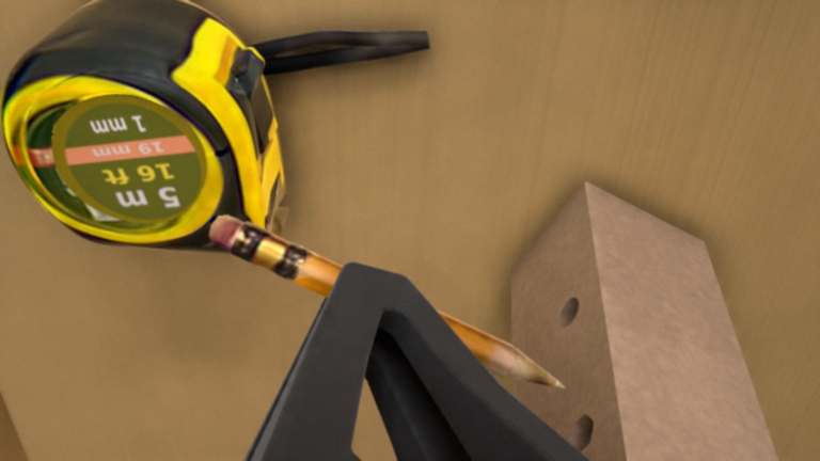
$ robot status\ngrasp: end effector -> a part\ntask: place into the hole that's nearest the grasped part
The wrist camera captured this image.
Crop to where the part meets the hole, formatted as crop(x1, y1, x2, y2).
crop(450, 211, 700, 461)
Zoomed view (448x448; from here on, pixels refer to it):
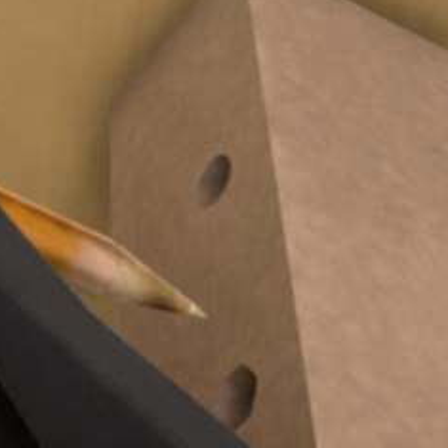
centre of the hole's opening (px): (235, 399)
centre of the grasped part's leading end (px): (208, 317)
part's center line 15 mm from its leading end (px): (103, 268)
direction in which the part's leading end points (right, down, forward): [0.88, 0.44, 0.18]
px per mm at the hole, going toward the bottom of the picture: 8.0
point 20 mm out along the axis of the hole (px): (99, 342)
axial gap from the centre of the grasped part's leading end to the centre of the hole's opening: 9.8 mm
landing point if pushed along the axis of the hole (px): (274, 346)
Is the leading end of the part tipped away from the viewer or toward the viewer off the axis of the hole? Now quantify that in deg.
2° toward
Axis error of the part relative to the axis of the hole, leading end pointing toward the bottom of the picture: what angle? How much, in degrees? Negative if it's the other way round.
2
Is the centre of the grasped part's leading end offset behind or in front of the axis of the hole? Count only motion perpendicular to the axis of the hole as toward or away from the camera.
in front
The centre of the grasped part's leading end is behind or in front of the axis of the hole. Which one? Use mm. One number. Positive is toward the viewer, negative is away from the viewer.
4.3
